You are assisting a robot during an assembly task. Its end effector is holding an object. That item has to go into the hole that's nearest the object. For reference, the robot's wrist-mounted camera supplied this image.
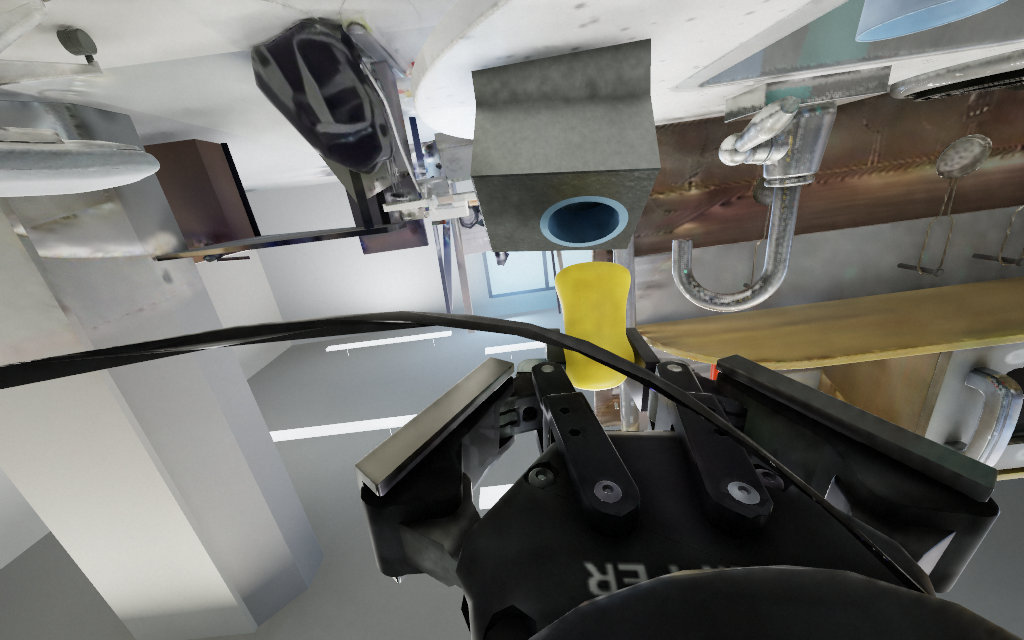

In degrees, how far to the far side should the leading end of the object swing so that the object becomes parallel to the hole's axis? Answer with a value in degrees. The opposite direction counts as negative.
7
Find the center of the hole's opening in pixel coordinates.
(582, 224)
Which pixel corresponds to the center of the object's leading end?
(591, 273)
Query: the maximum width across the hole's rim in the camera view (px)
73
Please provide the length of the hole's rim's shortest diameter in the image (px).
41
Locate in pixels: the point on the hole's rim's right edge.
(619, 220)
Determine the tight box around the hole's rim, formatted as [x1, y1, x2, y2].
[547, 201, 620, 243]
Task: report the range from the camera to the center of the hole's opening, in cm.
17.8 cm
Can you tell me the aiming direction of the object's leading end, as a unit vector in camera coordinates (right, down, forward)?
[0.00, -0.98, 0.21]
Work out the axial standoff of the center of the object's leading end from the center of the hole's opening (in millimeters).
26.6
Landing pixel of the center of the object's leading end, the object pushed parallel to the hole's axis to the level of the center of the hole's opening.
(588, 223)
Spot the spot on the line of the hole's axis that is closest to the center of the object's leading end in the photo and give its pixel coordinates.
(585, 273)
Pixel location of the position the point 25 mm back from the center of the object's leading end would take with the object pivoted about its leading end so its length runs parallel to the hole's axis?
(593, 325)
